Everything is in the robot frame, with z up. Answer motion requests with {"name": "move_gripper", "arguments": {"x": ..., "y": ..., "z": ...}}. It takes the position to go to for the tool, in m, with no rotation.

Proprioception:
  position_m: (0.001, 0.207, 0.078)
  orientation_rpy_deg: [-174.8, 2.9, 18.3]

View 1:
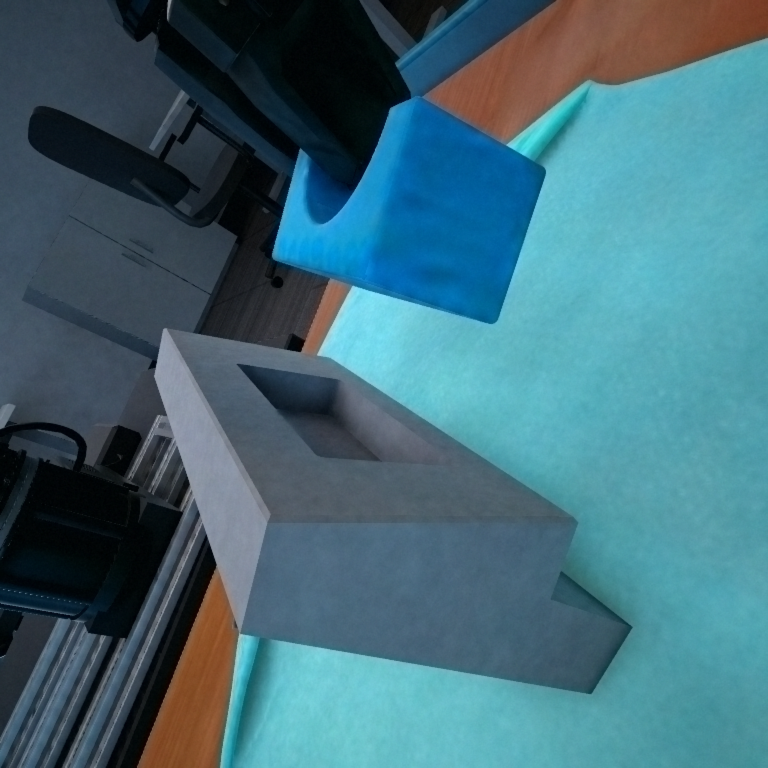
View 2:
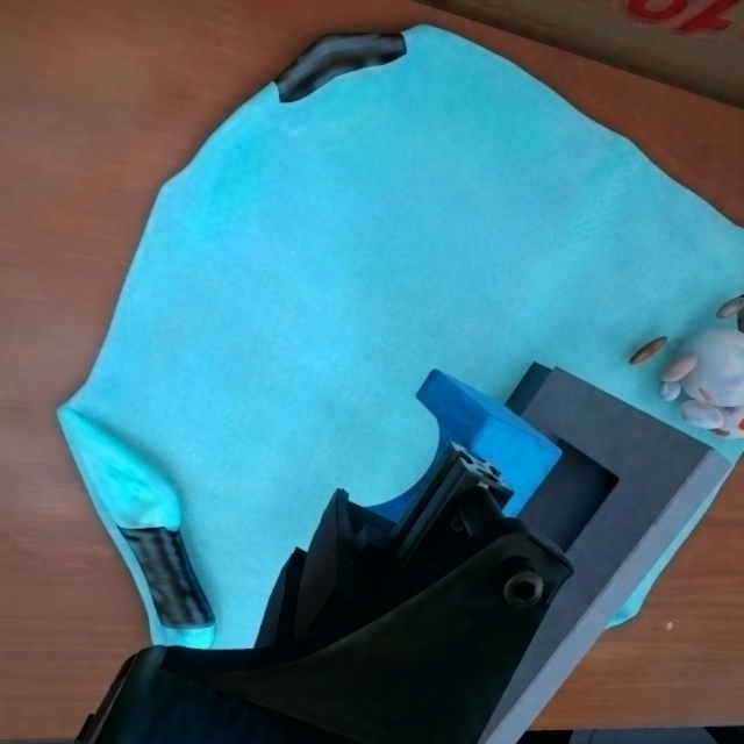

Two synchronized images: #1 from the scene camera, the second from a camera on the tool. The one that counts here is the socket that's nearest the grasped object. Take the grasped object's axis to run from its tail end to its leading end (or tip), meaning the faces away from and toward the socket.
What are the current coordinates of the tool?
(0.001, 0.207, 0.078)
